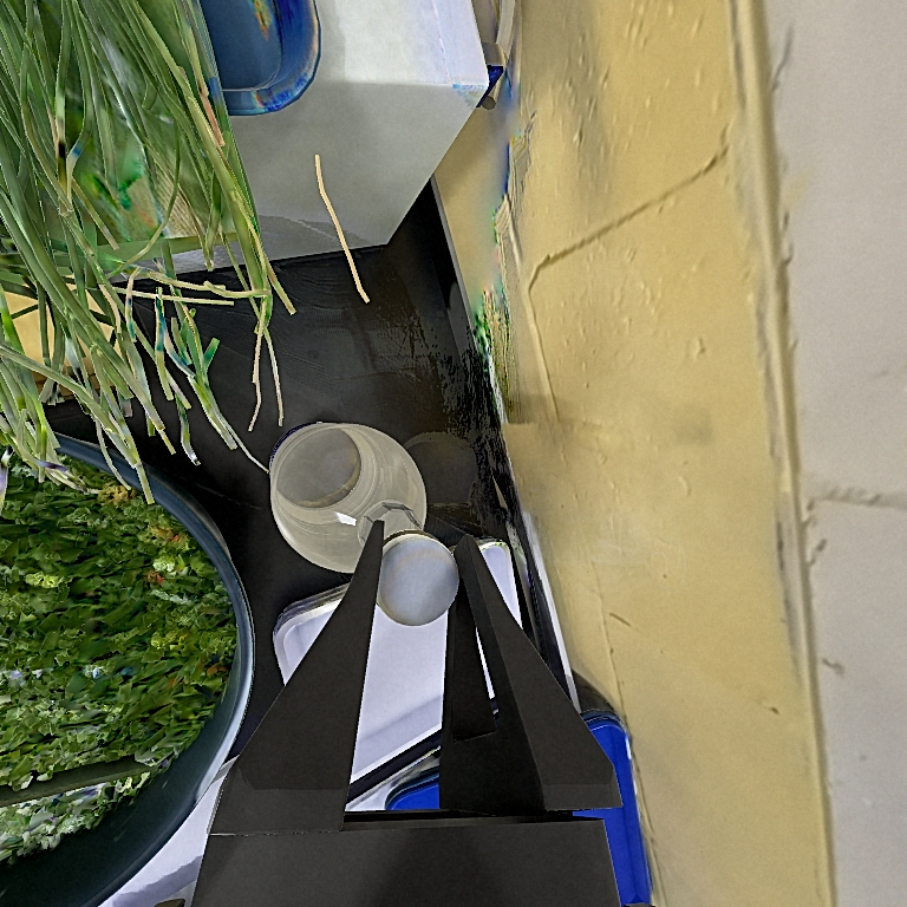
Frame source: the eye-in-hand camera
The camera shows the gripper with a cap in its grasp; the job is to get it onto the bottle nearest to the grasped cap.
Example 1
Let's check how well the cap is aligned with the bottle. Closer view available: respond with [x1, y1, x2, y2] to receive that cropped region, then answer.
[300, 480, 490, 670]
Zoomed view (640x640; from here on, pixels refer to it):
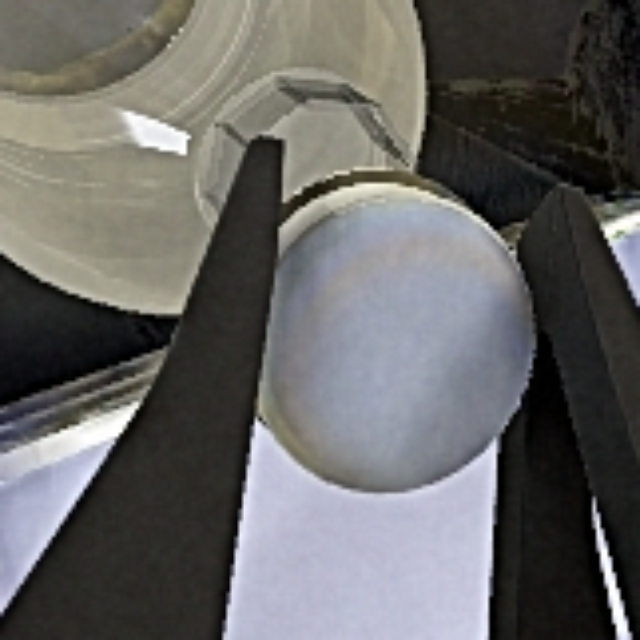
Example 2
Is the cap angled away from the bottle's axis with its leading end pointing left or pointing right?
Right
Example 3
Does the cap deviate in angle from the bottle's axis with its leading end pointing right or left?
Right
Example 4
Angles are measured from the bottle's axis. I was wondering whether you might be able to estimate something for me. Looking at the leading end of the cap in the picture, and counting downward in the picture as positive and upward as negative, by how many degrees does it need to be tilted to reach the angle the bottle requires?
-13°
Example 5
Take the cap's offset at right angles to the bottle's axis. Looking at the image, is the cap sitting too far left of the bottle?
Yes
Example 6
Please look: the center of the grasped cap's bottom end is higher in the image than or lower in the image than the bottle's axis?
Lower
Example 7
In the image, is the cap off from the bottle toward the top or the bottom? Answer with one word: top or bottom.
bottom
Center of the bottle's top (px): [327, 193]
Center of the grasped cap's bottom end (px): [370, 313]
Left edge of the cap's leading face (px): [224, 336]
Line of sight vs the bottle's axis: 25 degrees
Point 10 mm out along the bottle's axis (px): [353, 216]
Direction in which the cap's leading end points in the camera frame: [-0.27, 0.14, 0.95]
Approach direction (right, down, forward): [-0.45, -0.08, 0.89]
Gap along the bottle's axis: 18.4 mm
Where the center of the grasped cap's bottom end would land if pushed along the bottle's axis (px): [320, 260]
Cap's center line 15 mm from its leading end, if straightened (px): [419, 365]
